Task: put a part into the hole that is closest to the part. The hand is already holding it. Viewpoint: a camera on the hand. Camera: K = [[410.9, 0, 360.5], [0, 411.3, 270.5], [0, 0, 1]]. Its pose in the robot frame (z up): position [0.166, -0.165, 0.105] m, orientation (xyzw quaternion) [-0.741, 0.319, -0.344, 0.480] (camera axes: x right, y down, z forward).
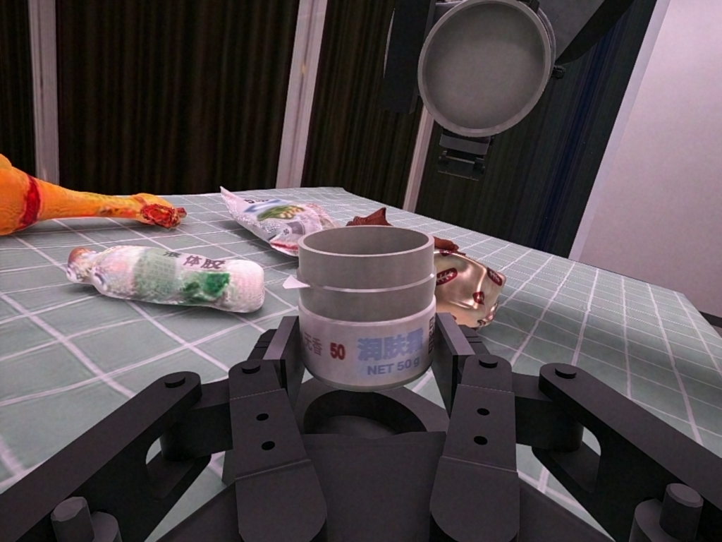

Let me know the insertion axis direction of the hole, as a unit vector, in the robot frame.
[0.00, 0.00, -1.00]
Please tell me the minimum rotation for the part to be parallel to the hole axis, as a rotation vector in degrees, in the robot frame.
[11, 7, 0]
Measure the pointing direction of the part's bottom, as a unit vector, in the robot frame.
[0.12, -0.19, -0.98]
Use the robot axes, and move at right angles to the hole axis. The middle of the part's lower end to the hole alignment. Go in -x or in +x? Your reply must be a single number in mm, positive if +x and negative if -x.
+2.9
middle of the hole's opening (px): (367, 428)
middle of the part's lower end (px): (367, 358)
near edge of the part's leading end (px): (357, 395)
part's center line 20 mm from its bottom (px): (366, 309)
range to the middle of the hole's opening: 17.3 cm
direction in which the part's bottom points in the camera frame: [0.02, 0.95, 0.30]
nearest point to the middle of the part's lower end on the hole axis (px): (384, 363)
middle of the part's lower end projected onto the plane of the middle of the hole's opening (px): (352, 423)
